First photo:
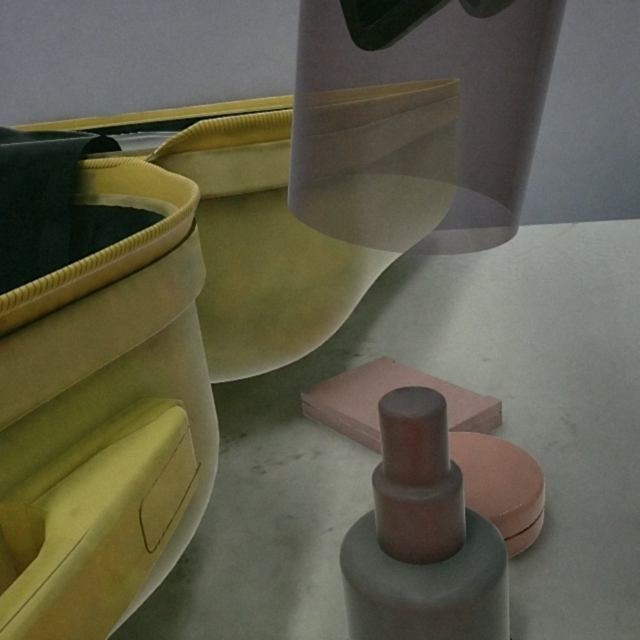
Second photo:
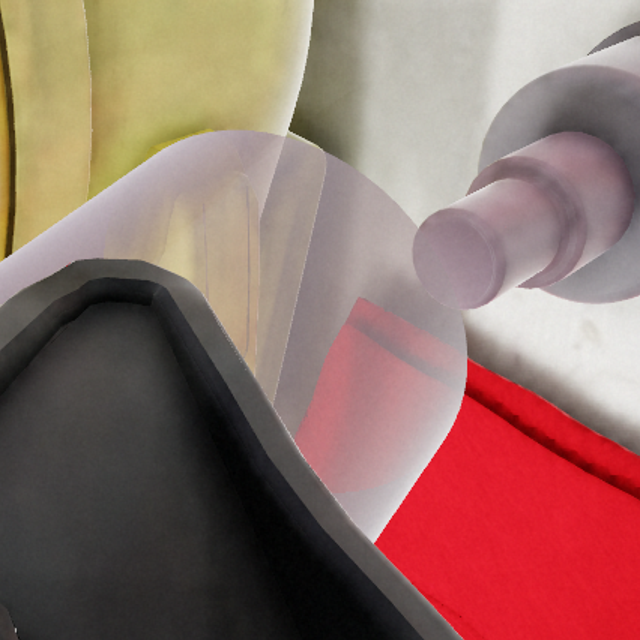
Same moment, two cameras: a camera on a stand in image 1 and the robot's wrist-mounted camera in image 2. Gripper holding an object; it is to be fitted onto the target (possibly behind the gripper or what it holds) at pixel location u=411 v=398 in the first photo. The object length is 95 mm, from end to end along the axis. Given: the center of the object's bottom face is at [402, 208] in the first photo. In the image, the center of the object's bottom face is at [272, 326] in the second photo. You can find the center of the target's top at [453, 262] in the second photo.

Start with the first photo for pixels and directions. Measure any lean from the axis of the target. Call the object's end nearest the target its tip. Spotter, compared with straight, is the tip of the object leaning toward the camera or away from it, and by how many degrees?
Away from the camera, 7°
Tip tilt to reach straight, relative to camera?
7° toward the camera.
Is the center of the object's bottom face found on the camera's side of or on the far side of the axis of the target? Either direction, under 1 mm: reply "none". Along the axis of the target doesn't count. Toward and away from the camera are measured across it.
far side
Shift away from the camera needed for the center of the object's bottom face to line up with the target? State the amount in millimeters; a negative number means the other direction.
-5
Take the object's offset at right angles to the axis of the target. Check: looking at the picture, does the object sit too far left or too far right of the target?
Too far right
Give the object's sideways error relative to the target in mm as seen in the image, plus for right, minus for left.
+1 mm
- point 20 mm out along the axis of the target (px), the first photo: [406, 318]
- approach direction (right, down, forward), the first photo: [0.10, 0.93, 0.35]
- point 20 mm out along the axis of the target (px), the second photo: [376, 305]
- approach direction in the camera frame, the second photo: [0.66, -0.39, 0.64]
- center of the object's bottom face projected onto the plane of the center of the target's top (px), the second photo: [459, 227]
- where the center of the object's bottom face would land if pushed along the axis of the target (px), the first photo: [414, 388]
